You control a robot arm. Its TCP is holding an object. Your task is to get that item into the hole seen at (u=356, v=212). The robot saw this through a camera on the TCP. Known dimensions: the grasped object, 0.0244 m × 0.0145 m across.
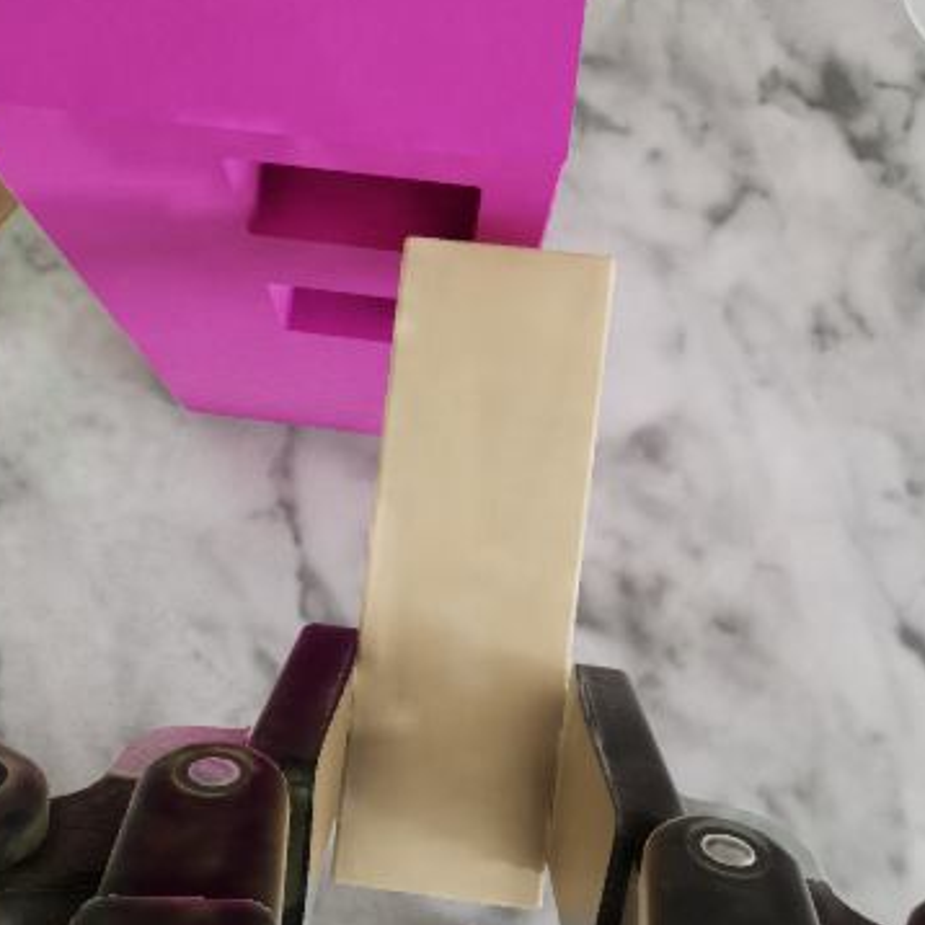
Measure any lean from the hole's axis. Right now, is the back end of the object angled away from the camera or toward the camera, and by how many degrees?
Away from the camera, 9 degrees
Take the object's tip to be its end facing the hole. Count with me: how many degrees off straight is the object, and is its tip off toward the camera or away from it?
9 degrees, toward the camera.
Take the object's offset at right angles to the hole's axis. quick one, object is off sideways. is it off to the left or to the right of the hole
to the right
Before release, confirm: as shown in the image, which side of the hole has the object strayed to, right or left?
Right
